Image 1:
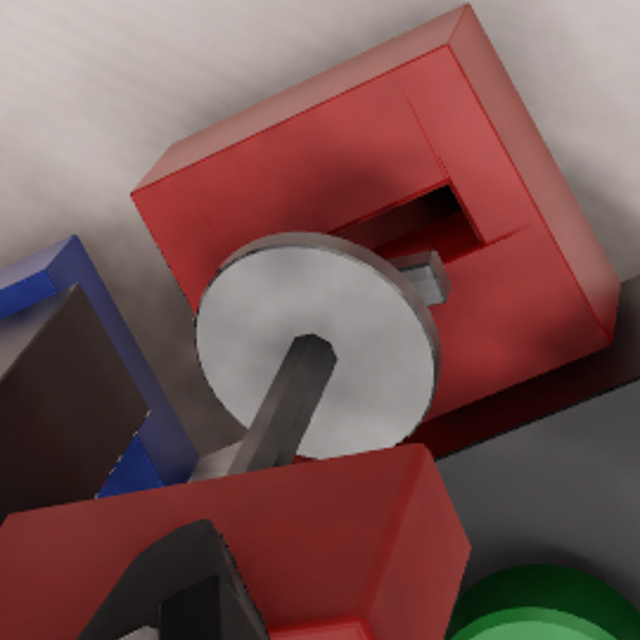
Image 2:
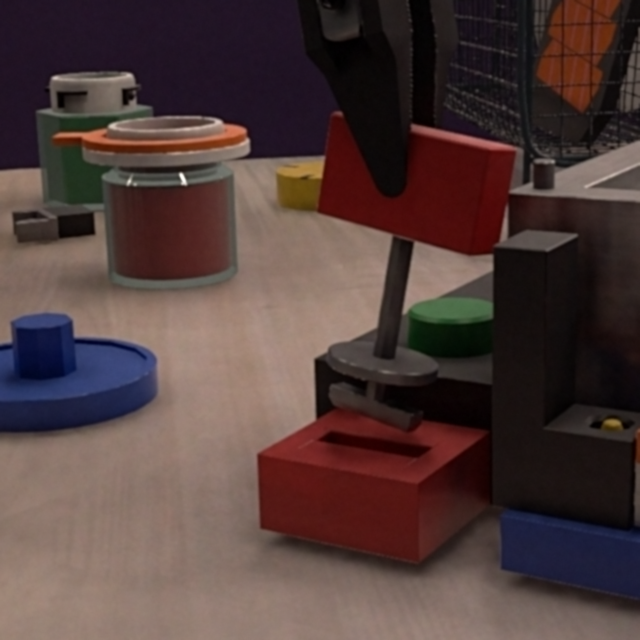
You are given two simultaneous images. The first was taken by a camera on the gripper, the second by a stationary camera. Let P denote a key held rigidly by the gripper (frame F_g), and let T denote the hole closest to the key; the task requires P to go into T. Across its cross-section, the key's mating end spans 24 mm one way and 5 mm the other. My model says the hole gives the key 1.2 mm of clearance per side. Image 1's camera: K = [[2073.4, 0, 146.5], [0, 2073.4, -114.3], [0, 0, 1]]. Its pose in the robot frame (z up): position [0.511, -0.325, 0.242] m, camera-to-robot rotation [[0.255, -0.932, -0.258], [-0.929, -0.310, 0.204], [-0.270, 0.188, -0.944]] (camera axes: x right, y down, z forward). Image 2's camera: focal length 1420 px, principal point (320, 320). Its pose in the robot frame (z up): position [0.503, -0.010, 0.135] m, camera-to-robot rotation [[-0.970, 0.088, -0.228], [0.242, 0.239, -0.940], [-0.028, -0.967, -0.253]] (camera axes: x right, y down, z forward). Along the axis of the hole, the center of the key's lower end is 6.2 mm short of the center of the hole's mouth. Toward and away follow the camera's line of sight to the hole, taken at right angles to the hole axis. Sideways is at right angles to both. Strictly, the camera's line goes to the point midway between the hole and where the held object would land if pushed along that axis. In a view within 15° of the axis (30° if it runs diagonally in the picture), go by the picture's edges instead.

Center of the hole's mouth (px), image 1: (359, 260)
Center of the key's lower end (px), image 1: (347, 281)
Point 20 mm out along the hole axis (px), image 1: (325, 329)
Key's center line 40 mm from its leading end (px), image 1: (243, 502)
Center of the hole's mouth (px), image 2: (372, 443)
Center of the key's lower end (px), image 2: (373, 418)
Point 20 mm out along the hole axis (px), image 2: (371, 361)
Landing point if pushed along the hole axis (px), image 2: (373, 443)
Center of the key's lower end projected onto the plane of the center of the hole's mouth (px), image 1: (357, 260)

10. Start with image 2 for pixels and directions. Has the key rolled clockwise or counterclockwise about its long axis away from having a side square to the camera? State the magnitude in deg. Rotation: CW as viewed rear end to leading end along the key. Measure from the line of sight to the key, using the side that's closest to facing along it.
Clockwise, 34°

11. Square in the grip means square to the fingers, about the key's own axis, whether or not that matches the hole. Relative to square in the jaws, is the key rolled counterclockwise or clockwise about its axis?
Clockwise

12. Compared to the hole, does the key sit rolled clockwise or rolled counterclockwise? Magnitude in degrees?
Clockwise, 8°

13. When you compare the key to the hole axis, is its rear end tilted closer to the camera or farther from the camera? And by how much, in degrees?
Farther, 2°

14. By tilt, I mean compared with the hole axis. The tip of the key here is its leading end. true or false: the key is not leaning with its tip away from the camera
true

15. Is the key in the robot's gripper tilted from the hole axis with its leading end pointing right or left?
Left

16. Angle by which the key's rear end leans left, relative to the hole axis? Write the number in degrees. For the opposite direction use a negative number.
-10

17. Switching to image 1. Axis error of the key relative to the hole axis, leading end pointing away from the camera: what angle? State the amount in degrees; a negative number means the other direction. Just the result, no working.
-10
